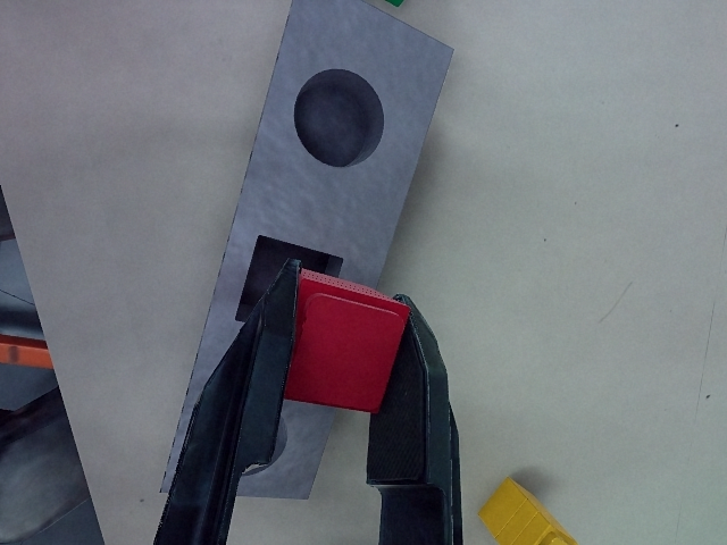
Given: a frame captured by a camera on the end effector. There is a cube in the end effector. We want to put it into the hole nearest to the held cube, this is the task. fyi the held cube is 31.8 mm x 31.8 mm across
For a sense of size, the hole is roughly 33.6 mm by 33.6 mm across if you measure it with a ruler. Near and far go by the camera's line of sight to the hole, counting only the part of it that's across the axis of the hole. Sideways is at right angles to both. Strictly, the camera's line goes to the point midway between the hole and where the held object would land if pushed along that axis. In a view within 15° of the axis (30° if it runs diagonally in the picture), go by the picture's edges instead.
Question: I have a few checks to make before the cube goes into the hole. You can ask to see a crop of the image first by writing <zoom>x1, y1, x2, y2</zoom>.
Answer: <zoom>120, 210, 390, 480</zoom>
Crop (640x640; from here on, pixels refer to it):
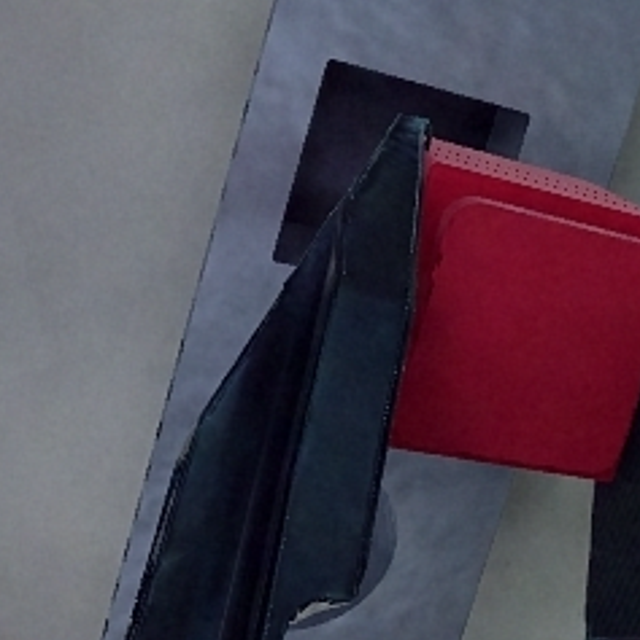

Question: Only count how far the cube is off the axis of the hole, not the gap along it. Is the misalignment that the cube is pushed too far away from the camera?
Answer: Yes

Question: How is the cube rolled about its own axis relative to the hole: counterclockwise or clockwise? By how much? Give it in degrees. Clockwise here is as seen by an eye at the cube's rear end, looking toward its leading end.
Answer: Clockwise, 1°

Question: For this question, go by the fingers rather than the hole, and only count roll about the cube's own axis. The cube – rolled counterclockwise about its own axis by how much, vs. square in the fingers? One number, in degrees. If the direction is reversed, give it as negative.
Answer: 2

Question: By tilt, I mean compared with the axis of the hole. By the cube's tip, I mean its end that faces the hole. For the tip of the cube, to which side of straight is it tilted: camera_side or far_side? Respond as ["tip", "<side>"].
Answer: ["tip", "far_side"]

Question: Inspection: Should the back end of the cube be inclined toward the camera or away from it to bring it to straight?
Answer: The back end should be inclined 5° away from the camera.

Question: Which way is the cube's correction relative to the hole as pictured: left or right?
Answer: Left

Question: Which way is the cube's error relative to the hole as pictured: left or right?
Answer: Right

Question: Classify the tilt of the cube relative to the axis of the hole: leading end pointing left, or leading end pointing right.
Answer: Left
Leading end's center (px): (466, 254)
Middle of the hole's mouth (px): (404, 185)
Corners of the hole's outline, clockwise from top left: (327, 57), (531, 114), (473, 301), (270, 261)
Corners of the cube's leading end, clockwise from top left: (394, 127), (589, 181), (532, 371), (333, 332)
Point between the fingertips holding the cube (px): (547, 165)
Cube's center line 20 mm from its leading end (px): (494, 289)
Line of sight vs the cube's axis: 17°
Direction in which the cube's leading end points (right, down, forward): [-0.30, -0.12, 0.95]
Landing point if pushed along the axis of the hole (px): (454, 231)
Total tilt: 6°
